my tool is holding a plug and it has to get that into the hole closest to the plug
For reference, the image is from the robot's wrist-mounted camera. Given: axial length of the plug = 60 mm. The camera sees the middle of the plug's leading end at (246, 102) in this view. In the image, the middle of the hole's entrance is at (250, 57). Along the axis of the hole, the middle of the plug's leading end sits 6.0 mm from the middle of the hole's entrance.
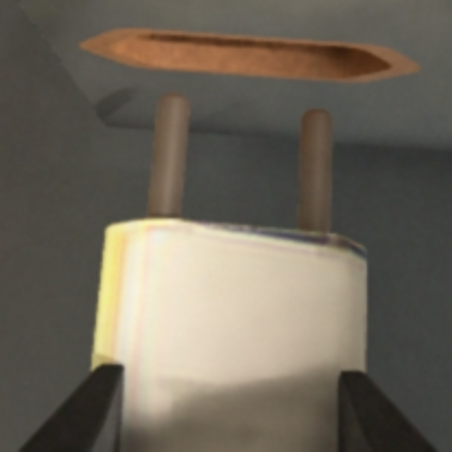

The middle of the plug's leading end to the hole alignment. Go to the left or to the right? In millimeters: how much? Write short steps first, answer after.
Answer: Leading end at (246, 102), hole at (250, 57)
Gap along the axis ≈ 6.0 mm
Pushed straight in, it lands at (249, 60)
Its miss has a component of 0.8 px to the left
Scale that way ≈ 7.31 px/mm
Offset = 0.8 / 7.31 = 0.1 mm
Answer: right, 0.1 mm
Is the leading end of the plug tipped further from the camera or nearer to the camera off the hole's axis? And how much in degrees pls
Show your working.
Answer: If it were straight, the plug would be seen about 79° from end-on
It's seen about 69° from end-on
Its rear end leans 79 - 69 = 10° nearer to the camera, so its leading end points further from the camera
Answer: further, 10°
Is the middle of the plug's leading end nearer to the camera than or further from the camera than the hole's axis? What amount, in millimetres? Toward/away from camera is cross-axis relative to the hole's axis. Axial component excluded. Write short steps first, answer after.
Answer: Leading end at (246, 102), hole at (250, 57)
Gap along the axis ≈ 6.0 mm
Pushed straight in, it lands at (249, 60)
Its miss has a component of 2.7 px further from the camera
Scale that way ≈ 1.75 px/mm
Offset = 2.7 / 1.75 = 1.5 mm
Answer: further, 1.5 mm
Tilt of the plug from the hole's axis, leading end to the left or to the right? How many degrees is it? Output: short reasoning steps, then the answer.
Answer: Leading end at (246, 102)
30 mm back along its center line: (233, 323)
If it were straight, that would be at (231, 325)
The difference has a component of 1.3 px to the right
At about 7.75 px/mm, that's 1.3 / 7.75 = 0.2 mm
Its rear end leans asin(0.2 / 30) = 0° that way
Answer: 0°
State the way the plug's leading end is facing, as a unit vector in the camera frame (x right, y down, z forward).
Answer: [0.06, -0.94, 0.33]
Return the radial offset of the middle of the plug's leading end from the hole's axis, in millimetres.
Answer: 1.5 mm
